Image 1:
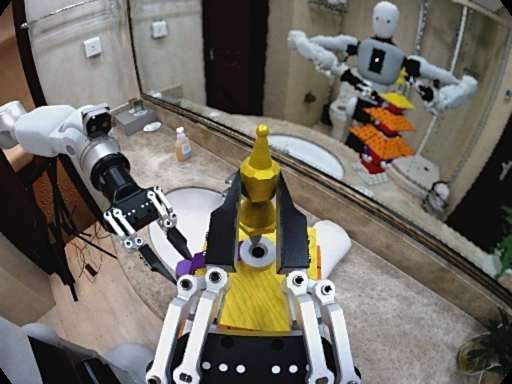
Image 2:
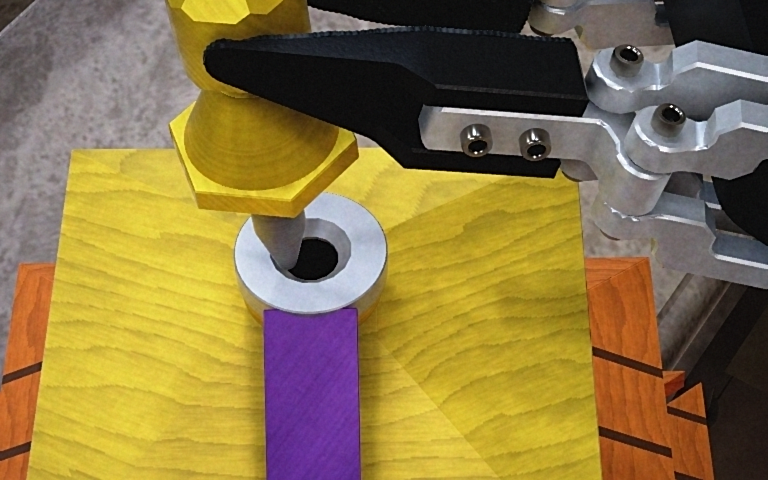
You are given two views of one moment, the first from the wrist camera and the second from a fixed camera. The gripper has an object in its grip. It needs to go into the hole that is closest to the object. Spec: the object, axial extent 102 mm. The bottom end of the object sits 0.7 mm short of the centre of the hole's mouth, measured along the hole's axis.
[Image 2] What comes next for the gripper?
Tilt the object's top 4° right, pivoting on its bottom. Shift the object 4.6 mm right and 3.0 mm farther from the camera. Then push it straight in.
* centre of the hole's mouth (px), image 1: (258, 250)
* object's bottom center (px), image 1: (254, 245)
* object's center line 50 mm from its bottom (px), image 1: (257, 200)
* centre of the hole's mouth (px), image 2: (310, 250)
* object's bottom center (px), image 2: (287, 262)
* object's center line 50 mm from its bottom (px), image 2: (252, 84)
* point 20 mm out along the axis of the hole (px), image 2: (306, 184)
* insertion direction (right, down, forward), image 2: [0.01, 0.61, 0.79]
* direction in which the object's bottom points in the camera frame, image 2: [0.08, 0.62, 0.78]
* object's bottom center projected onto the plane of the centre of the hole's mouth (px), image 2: (287, 264)
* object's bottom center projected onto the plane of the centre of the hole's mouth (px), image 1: (254, 245)
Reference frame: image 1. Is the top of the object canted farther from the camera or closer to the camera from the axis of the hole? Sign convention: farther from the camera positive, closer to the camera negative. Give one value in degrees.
4
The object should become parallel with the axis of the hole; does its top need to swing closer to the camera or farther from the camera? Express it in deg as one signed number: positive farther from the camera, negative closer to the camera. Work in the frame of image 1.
-4
